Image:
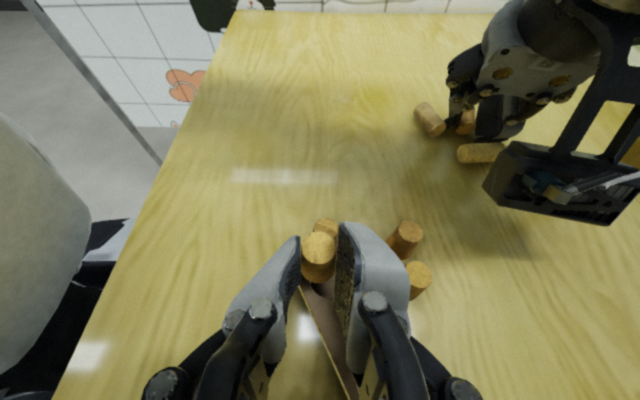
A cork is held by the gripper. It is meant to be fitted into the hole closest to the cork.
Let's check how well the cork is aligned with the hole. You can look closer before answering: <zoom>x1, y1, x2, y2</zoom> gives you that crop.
<zoom>270, 210, 380, 320</zoom>
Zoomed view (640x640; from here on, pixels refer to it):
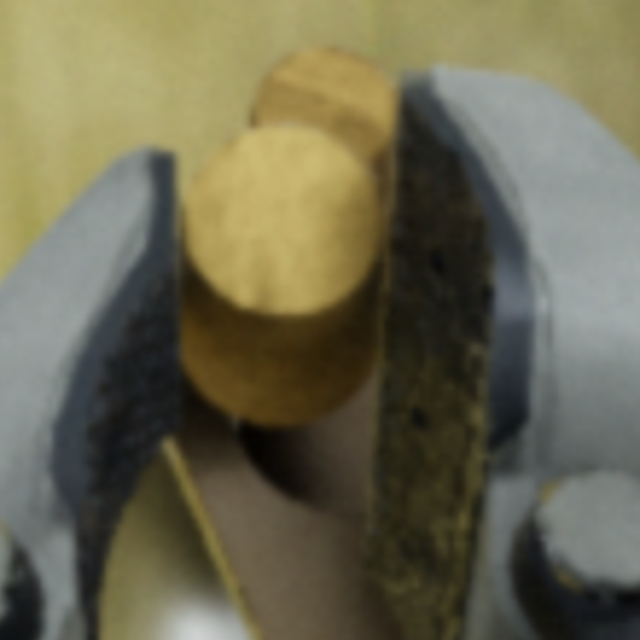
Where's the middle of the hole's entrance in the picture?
[337, 398]
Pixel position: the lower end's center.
[279, 318]
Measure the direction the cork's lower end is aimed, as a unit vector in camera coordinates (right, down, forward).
[-0.02, 0.53, 0.85]
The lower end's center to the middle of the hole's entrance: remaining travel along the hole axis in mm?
Hard to tell from nearly end-on: probably 1 to 18 mm. A side view would settle it.
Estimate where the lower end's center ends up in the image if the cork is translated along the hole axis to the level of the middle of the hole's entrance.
[279, 350]
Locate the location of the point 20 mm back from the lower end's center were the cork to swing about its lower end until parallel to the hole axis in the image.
[280, 250]
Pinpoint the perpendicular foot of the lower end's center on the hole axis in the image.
[342, 368]
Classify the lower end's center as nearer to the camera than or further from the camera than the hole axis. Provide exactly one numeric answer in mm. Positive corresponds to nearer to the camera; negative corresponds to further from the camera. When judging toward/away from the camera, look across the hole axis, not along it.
-5
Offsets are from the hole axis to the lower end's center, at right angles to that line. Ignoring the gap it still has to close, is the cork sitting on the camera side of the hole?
No
